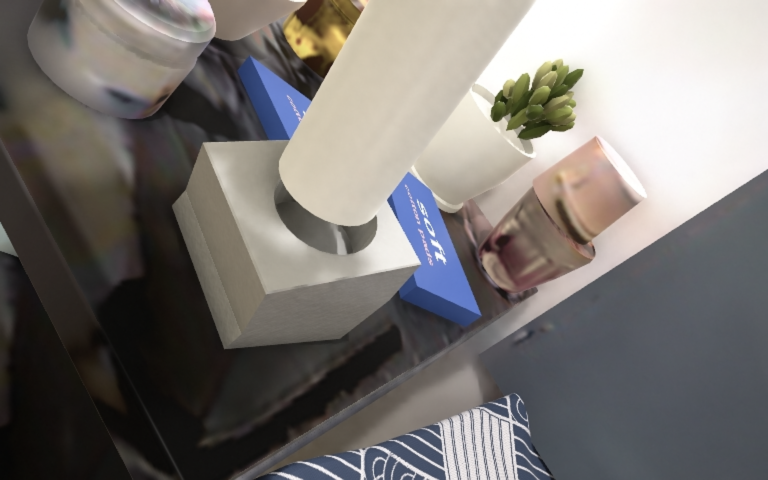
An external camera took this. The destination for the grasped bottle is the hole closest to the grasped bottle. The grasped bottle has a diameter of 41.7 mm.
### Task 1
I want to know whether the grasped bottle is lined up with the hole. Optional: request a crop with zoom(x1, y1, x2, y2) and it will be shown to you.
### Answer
zoom(170, 0, 570, 400)
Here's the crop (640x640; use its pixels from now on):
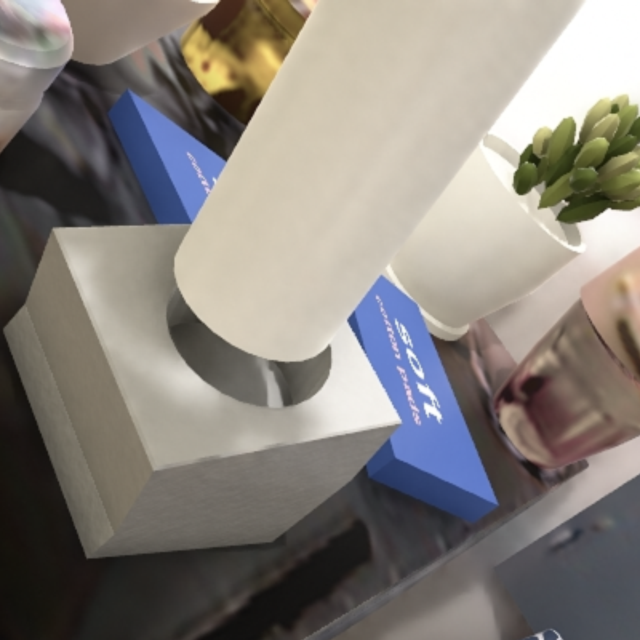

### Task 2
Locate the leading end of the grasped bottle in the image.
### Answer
(256, 293)

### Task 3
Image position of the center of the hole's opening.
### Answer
(251, 333)

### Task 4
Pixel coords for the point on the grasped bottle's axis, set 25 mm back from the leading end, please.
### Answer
(305, 218)

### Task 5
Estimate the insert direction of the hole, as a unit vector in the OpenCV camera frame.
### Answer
[-0.44, 0.57, 0.69]

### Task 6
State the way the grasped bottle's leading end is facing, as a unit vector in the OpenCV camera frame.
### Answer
[-0.49, 0.62, 0.61]

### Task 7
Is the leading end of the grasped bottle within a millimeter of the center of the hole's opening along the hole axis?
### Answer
No

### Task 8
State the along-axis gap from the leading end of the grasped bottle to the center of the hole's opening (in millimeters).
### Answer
9

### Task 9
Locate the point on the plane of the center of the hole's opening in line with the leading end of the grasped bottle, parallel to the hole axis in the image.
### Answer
(242, 316)

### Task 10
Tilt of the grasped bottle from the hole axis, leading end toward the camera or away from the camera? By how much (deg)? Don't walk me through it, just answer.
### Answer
6.3° toward

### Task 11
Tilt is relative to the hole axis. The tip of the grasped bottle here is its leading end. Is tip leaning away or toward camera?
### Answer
toward

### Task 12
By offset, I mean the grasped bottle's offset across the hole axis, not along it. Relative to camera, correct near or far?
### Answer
Near

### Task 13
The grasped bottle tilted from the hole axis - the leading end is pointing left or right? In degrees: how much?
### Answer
1.4° left

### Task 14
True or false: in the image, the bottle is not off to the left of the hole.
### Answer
False

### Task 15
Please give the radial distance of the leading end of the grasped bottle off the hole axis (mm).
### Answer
5
